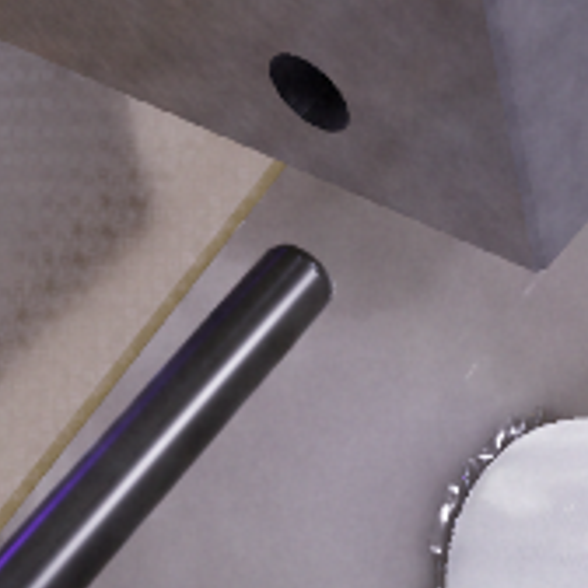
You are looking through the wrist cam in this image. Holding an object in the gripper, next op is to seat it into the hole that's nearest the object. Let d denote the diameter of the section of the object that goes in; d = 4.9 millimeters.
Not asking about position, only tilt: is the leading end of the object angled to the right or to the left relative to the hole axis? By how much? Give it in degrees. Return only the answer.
1° left
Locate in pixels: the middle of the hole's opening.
(308, 93)
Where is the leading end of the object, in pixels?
(308, 265)
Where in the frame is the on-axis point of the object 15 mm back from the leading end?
(135, 463)
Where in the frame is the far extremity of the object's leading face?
(296, 276)
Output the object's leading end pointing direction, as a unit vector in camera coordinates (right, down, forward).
[0.64, -0.72, 0.26]
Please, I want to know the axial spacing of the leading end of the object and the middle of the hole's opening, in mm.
7.6
